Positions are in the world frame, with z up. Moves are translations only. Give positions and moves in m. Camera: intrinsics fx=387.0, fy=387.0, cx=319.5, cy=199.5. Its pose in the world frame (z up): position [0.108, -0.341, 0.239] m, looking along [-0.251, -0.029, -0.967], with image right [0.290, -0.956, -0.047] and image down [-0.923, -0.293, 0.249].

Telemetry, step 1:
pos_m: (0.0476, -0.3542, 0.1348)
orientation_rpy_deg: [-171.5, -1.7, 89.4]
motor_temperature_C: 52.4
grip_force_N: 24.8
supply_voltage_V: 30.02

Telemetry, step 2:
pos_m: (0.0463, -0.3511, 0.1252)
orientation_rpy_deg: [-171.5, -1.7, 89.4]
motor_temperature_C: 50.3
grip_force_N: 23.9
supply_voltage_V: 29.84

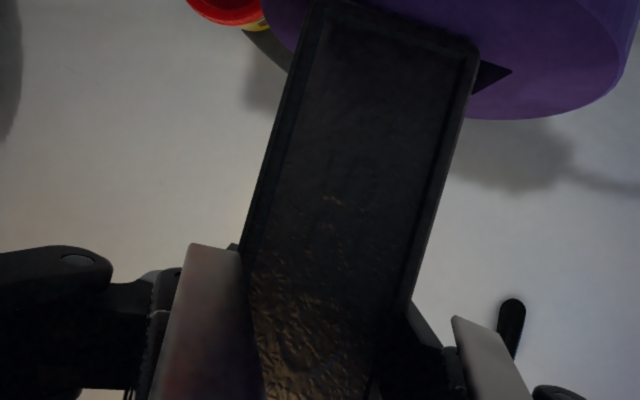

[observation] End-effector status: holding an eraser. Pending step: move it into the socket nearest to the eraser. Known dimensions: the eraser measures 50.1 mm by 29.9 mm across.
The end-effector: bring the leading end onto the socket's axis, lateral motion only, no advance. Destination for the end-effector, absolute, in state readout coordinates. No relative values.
(0.0432, -0.3648, 0.1133)
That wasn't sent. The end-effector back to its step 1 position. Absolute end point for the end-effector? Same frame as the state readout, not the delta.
(0.0476, -0.3542, 0.1348)
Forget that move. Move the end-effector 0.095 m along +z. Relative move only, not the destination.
(0.0000, 0.0000, 0.0950)
